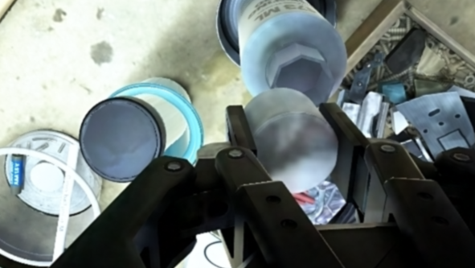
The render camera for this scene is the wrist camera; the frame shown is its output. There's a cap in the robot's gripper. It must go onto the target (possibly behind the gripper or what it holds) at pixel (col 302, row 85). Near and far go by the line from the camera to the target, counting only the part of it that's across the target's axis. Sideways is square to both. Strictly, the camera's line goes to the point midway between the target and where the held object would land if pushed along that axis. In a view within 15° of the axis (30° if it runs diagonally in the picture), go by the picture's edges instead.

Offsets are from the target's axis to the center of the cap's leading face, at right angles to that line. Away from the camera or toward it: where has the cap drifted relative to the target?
Away from it
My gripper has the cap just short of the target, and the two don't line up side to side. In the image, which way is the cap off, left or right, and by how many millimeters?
Left, 14.5 mm
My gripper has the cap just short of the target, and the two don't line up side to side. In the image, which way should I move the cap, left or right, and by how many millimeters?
Right, 14.5 mm
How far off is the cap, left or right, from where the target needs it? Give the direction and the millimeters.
14.5 mm left
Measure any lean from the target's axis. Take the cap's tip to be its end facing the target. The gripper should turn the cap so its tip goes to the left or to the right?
So the tip goes to the right.
